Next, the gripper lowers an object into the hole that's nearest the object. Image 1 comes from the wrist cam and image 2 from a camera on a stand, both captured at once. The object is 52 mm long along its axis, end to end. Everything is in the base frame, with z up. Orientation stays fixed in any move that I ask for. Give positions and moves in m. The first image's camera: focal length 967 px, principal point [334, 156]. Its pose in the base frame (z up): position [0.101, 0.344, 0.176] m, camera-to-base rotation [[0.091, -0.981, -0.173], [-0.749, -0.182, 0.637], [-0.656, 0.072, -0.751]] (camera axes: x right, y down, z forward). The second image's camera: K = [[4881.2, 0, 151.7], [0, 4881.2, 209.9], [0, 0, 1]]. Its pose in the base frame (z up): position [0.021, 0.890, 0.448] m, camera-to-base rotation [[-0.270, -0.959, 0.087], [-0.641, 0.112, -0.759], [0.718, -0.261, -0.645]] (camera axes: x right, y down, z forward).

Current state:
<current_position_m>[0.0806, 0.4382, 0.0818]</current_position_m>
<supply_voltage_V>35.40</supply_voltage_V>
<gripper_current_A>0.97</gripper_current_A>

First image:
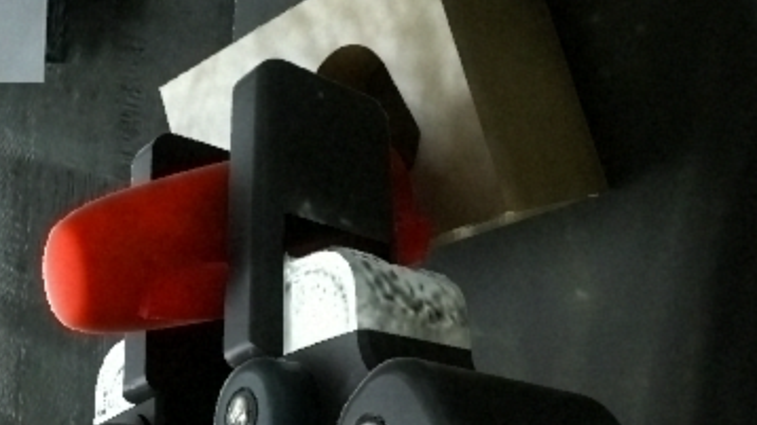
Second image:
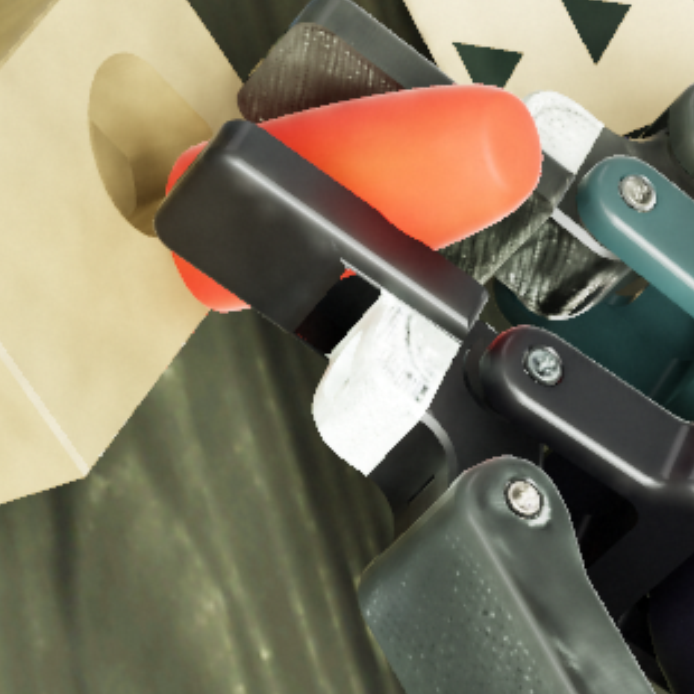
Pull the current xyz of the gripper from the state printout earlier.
[0.0806, 0.4382, 0.0818]

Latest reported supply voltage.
35.40 V
